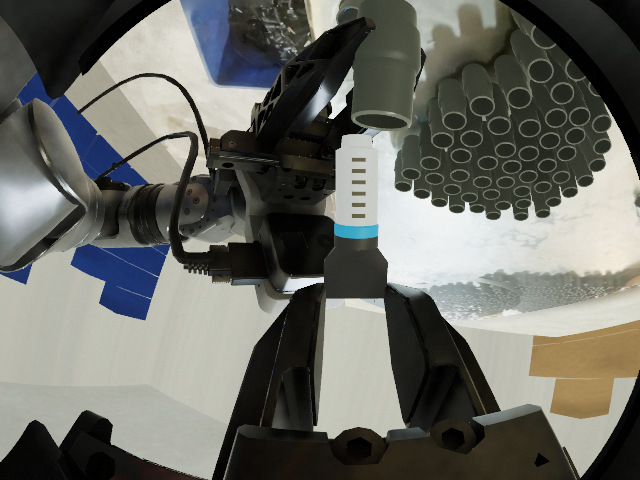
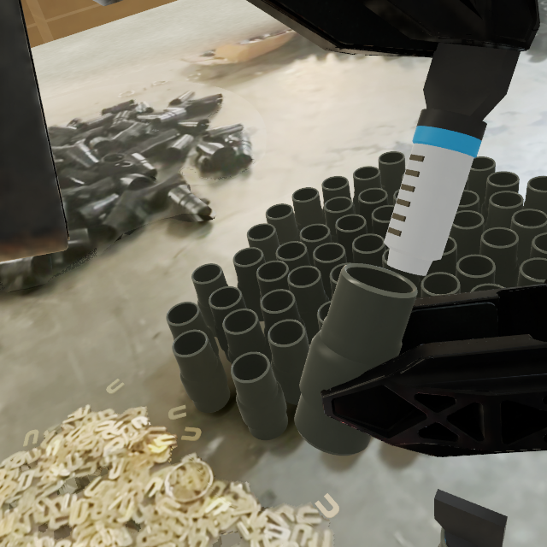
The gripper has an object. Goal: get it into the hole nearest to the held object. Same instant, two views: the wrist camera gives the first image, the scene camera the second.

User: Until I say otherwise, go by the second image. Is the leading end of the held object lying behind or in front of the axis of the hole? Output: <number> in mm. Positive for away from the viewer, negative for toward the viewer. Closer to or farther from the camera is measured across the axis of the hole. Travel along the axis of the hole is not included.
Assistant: -5
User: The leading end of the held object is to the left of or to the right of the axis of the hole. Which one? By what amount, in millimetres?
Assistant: right, 6 mm
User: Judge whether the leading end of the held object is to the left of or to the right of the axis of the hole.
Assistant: right
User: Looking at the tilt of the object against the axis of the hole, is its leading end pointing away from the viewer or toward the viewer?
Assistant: toward
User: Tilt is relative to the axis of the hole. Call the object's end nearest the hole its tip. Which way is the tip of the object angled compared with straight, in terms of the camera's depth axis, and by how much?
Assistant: Toward the camera, 7°
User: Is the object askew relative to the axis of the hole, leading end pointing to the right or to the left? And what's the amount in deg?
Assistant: right, 1°
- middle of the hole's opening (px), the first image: [381, 123]
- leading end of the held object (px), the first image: [356, 136]
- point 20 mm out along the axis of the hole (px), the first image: [375, 179]
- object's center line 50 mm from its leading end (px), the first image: [355, 276]
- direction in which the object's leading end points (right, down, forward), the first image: [-0.01, -0.98, -0.22]
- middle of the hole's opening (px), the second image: [380, 277]
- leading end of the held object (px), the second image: [406, 269]
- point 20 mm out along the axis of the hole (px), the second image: [402, 206]
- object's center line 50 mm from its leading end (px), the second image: [470, 65]
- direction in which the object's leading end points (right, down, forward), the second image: [-0.25, 0.95, 0.20]
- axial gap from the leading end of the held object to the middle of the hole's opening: 6 mm
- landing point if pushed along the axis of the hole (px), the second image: [399, 290]
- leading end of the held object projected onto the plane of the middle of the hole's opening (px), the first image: [358, 120]
